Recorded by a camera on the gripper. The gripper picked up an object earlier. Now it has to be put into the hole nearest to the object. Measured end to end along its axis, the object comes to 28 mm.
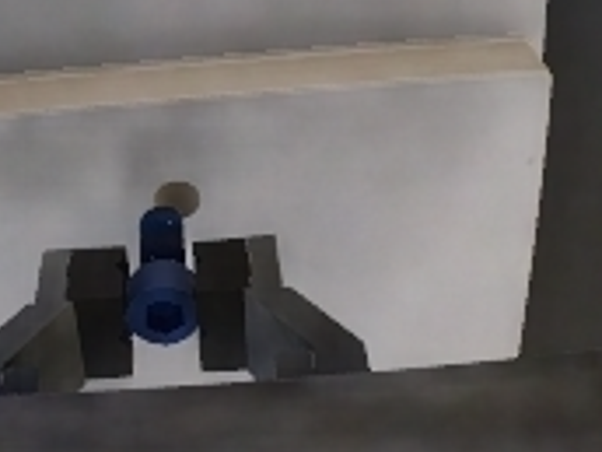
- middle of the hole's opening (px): (177, 200)
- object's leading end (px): (161, 221)
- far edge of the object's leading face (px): (162, 239)
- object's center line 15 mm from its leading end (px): (161, 270)
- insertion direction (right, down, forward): [0.03, -0.53, 0.85]
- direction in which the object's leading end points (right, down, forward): [0.04, -0.54, 0.84]
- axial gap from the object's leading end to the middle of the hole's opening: 9.7 mm
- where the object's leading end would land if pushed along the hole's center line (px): (161, 193)
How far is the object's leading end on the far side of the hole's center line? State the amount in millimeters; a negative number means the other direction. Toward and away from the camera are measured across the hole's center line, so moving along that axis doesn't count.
-1.7
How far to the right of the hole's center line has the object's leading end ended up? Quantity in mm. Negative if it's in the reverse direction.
-3.1
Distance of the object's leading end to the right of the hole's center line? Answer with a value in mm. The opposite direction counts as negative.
-3.1
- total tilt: 1°
